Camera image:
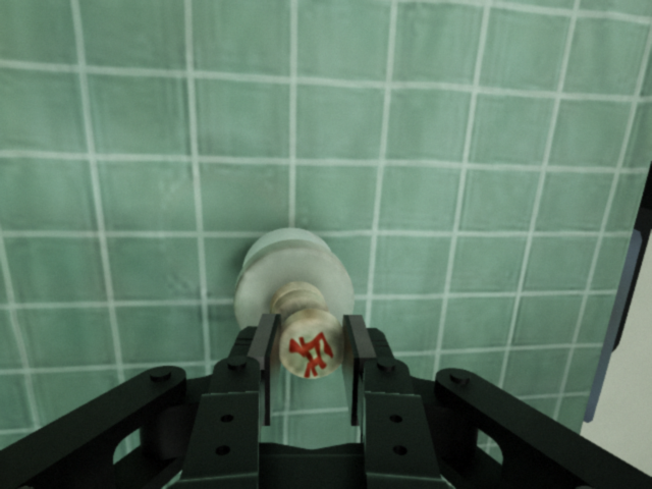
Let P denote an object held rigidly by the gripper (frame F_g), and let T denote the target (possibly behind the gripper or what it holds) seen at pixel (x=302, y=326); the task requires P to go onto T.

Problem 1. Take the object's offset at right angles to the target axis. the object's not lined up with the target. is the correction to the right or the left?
to the left

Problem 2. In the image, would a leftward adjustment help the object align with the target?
Yes

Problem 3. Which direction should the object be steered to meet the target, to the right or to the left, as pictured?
It should be steered to the left.

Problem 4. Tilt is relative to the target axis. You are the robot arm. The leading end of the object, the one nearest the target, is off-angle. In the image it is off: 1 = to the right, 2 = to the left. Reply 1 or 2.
1

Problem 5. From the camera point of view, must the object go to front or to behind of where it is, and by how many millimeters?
To behind, 1.0 mm

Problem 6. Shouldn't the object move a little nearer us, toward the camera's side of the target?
No
